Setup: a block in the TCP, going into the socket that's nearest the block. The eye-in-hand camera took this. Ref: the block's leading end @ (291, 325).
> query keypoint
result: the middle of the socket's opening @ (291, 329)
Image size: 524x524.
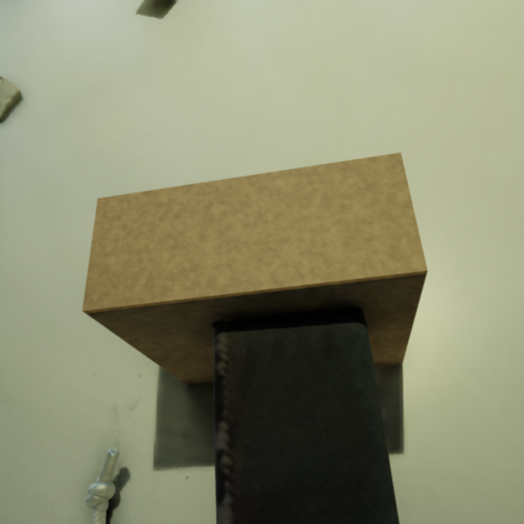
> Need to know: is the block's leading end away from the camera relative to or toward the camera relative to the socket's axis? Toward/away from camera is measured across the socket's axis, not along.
Toward

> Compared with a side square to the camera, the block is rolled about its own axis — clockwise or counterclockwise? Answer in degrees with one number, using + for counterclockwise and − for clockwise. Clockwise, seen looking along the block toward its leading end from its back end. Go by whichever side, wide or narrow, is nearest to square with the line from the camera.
4

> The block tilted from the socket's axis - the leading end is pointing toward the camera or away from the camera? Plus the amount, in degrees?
Toward, 1 deg

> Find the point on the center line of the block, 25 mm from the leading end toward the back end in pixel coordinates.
(297, 399)

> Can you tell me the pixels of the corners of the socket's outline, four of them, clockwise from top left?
(208, 321), (365, 304), (365, 335), (231, 349)

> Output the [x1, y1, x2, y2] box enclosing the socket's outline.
[208, 304, 365, 349]

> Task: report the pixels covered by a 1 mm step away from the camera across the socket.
1.0

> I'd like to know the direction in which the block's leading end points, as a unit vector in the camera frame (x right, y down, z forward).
[-0.06, -0.89, 0.45]

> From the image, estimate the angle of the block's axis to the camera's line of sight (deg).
71 deg

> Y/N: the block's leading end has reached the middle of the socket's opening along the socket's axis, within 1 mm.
Yes

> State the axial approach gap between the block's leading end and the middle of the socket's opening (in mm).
0.1 mm

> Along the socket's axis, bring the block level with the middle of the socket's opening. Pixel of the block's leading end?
(291, 325)
